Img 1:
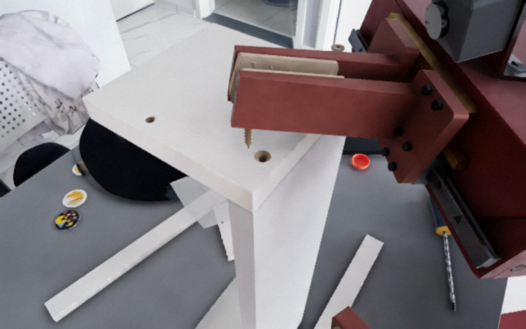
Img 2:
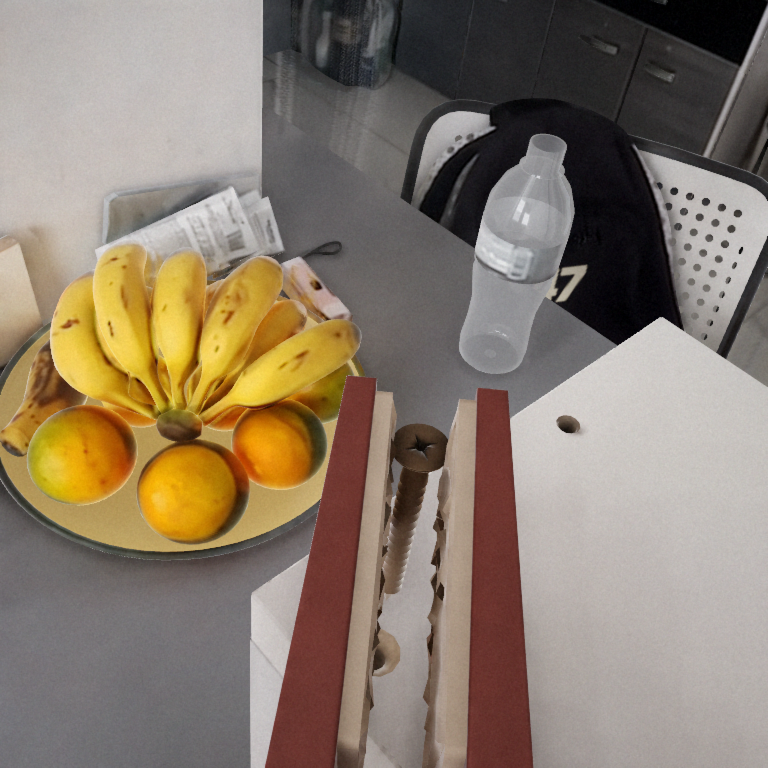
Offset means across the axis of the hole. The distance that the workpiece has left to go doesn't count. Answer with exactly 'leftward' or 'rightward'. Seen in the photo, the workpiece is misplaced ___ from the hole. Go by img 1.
leftward

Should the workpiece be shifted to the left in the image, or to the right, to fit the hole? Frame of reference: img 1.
It should be shifted to the right.
